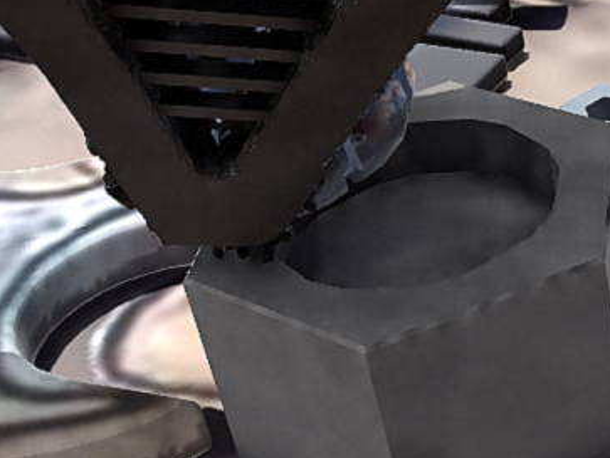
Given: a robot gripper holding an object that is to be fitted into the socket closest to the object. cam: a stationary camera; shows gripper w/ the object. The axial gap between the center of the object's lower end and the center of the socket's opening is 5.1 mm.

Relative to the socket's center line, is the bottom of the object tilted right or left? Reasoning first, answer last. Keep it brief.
Bottom at (291,147)
10 mm back along its center line: (264,92)
If it were straight, that would be at (275,86)
The difference has a component of 12.2 px left
At about 7.47 px/mm, that's 12.2 / 7.47 = 1.6 mm
Its top leans asin(1.6 / 10) = 9° that way, so its bottom points right
So: right
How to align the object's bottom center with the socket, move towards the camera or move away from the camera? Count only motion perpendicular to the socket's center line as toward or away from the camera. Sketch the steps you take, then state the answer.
Bottom at (291,147), socket at (412,197)
Gap along the axis ≈ 5.1 mm
Pushed straight in, it lands at (299,177)
Its miss has a component of 46.3 px away from the camera
Scale that way ≈ 3.77 px/mm
Offset = 46.3 / 3.77 = 12.3 mm
So: towards
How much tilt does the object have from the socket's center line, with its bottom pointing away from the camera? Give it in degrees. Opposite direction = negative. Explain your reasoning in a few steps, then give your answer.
If it were straight, the object would be seen about 60° from end-on
It's seen about 56° from end-on
Its top leans 60 - 56 = 4° towards the camera, so its bottom points away from the camera
So: 4
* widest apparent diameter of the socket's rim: 303 px
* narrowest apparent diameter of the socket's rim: 162 px
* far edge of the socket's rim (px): (390,125)
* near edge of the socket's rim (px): (437,281)
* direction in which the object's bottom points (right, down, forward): [0.24, 0.75, 0.61]
